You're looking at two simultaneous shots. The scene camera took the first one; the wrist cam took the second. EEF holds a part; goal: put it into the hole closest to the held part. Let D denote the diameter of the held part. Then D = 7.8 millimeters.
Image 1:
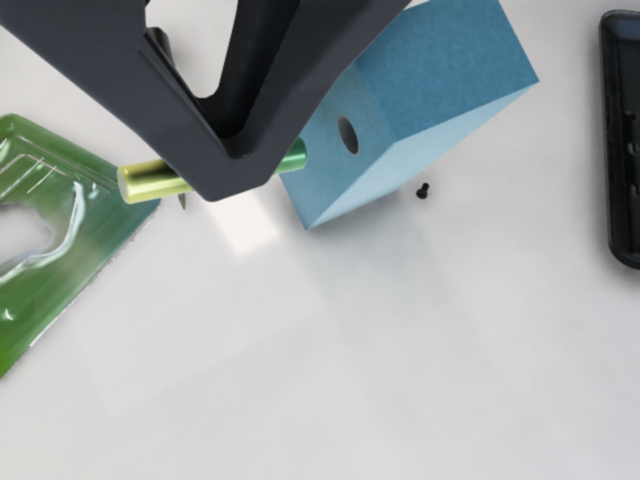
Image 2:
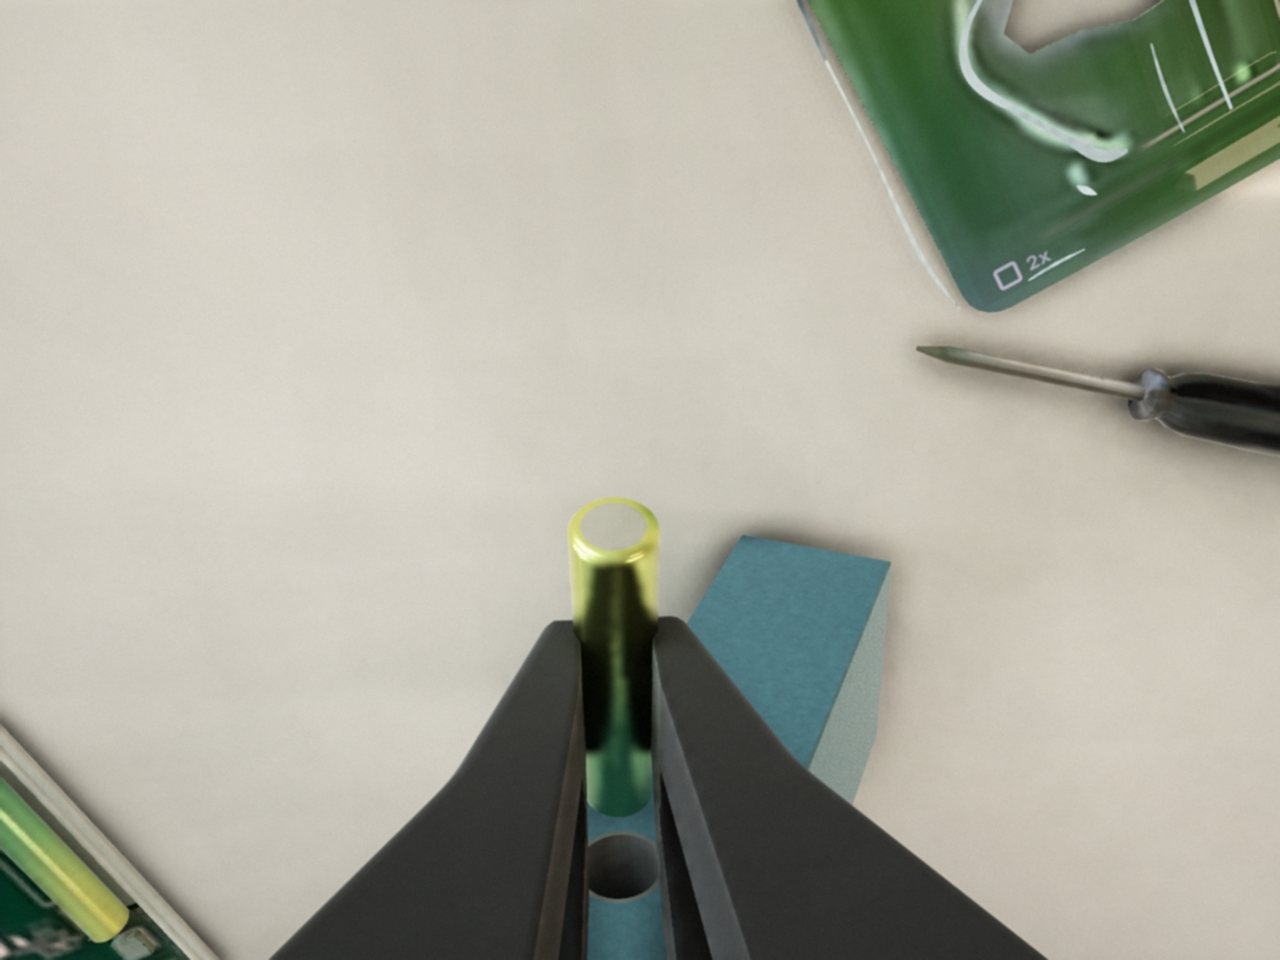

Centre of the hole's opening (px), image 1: [348, 135]
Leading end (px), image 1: [302, 151]
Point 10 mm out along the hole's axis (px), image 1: [310, 150]
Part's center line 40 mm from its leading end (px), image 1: [129, 184]
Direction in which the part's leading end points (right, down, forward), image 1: [0.86, -0.23, 0.46]
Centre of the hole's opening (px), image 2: [619, 865]
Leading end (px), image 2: [619, 791]
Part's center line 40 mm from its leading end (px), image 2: [613, 537]
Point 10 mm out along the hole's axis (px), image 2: [615, 801]
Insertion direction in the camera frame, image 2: [0.03, 0.88, 0.48]
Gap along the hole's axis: 12 mm
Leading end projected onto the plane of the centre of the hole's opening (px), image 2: [623, 868]
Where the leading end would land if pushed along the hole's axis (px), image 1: [347, 132]
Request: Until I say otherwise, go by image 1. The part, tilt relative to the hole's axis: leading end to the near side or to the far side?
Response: Far side
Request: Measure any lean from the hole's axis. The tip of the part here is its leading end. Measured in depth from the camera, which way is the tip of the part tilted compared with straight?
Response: Away from the camera
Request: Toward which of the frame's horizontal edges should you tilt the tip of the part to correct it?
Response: Toward the top edge
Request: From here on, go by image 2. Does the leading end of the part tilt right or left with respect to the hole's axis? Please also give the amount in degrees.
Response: Left, 1°
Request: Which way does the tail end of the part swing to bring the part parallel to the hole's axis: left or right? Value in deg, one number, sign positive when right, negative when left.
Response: -1
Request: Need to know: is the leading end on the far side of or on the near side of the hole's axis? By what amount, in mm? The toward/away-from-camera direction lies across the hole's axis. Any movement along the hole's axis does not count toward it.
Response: 0 mm
